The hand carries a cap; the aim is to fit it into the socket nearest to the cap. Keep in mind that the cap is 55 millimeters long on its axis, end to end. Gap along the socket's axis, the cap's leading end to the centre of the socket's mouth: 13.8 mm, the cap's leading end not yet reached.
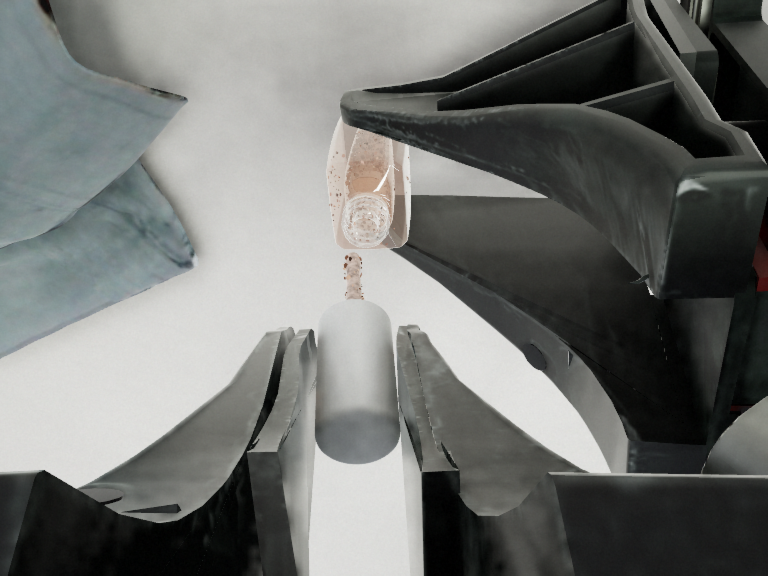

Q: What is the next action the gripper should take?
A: Swing the cap's rear end 7 deg to the left, pivoting on its leading end. Move the cap 2 mm to the right. Then slide it straight in.

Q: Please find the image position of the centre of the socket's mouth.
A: (364, 230)

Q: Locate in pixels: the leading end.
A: (352, 257)

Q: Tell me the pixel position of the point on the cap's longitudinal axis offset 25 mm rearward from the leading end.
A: (354, 328)

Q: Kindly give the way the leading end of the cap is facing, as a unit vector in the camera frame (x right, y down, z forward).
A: [-0.05, -0.60, 0.80]

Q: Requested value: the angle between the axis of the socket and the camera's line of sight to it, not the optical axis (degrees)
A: 30

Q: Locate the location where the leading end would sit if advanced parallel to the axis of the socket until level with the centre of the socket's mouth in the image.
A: (358, 227)

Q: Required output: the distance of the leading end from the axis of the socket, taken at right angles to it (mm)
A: 2
